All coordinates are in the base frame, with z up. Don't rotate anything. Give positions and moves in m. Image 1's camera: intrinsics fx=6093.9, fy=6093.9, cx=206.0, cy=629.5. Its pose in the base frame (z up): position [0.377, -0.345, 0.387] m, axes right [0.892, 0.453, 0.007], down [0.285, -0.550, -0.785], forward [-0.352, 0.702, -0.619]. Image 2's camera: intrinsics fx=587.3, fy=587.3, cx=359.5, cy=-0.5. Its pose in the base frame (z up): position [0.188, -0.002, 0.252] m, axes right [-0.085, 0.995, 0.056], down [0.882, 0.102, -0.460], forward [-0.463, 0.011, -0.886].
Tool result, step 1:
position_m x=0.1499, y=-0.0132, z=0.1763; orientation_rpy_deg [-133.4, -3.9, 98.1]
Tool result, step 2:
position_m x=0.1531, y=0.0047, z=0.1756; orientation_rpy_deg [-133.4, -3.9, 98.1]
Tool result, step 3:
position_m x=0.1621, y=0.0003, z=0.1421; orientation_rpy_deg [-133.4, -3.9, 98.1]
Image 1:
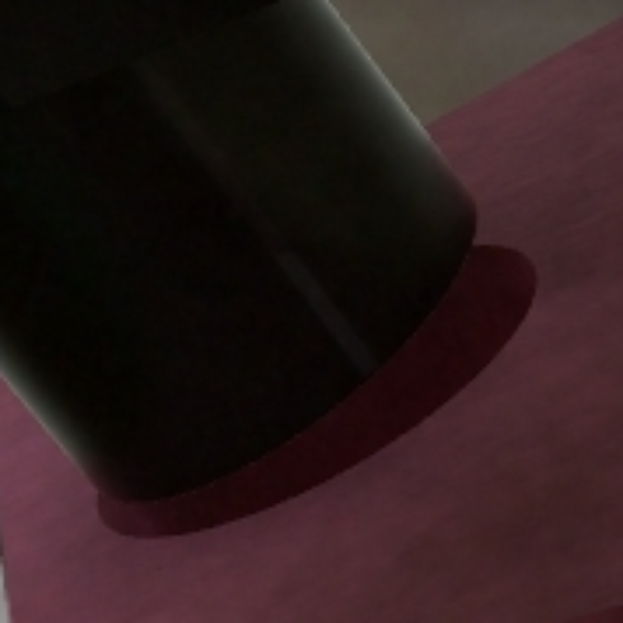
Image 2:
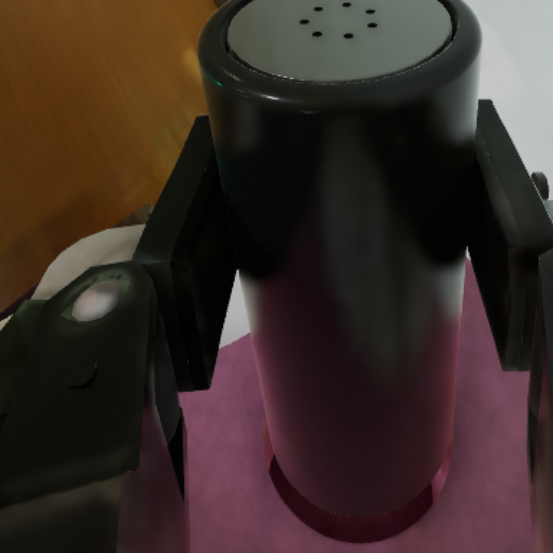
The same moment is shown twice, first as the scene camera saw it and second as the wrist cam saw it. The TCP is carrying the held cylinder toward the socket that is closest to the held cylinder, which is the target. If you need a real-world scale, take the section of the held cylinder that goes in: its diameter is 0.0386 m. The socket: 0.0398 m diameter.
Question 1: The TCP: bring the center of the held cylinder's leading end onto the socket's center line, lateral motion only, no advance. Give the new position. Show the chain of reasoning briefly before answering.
Now at x=0.1621, y=0.0003, z=0.1421
Move by x=0.0005, y=-0.0003, z=0.0003
x: 0.1621 + 0.0005 = 0.1626
y: 0.0003 - 0.0003 = 0.0000
z: 0.1421 + 0.0003 = 0.1424
So: x=0.1626, y=0.0000, z=0.1424
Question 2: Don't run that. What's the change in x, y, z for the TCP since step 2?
x=0.0090, y=-0.0044, z=-0.0335
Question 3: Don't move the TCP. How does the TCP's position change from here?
x=0.0000, y=0.0000, z=0.0000
